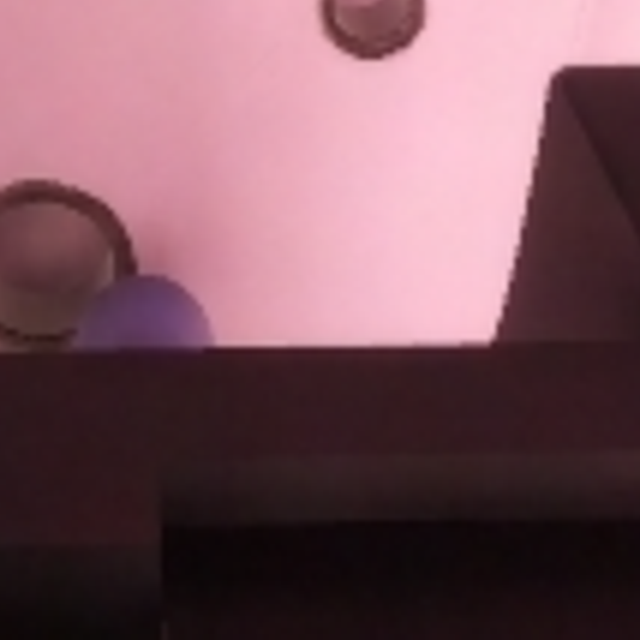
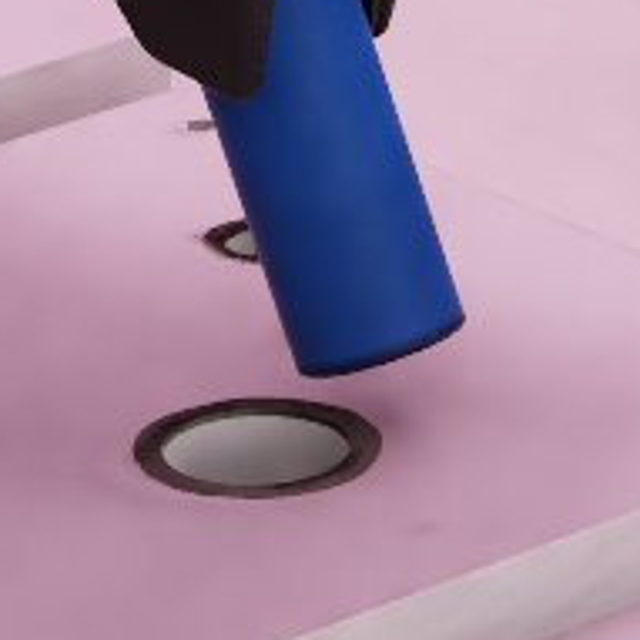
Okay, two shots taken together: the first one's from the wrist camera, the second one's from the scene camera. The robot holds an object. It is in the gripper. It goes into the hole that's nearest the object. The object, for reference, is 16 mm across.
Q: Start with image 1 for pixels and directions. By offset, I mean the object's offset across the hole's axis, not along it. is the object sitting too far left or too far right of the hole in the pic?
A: too far right
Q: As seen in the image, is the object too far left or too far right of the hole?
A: Too far right
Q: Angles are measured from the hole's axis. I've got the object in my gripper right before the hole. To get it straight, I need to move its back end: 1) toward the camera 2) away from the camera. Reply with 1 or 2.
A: 2
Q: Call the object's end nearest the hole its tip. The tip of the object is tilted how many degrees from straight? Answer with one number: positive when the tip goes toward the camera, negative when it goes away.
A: -20.9°
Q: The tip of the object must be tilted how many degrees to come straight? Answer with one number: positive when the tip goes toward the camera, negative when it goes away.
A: +20.9°
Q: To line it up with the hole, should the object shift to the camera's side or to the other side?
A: the camera's side
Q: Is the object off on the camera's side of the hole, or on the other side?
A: the other side
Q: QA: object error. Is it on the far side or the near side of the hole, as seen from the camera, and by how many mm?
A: Far side, 5.4 mm
